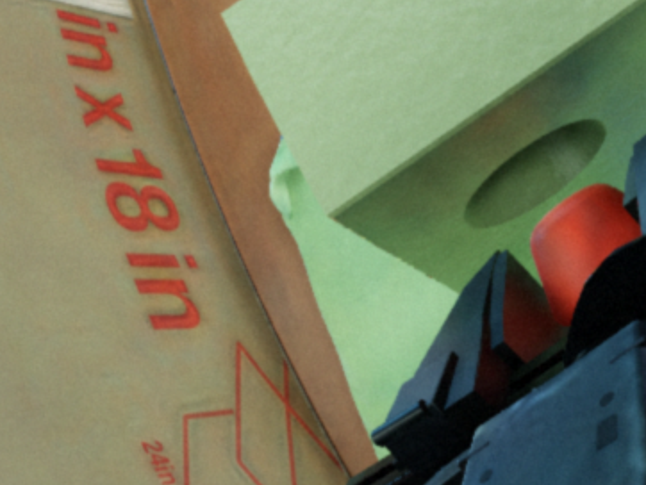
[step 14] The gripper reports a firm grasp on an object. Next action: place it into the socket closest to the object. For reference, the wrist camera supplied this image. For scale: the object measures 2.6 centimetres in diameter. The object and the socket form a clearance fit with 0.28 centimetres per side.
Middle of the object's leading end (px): [560, 203]
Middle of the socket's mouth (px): [536, 176]
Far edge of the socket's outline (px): [551, 196]
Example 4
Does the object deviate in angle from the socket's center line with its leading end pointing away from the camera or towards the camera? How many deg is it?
Towards, 14°
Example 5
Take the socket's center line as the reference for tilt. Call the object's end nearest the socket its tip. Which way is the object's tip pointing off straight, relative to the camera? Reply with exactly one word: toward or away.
toward
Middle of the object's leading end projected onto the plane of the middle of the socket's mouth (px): [528, 160]
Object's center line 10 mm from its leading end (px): [596, 249]
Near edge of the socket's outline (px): [518, 151]
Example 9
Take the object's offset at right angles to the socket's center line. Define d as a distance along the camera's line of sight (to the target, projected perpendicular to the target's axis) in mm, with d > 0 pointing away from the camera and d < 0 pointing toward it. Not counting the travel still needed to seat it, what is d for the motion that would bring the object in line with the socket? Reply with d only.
9.6
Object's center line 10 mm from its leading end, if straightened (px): [594, 249]
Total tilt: 14°
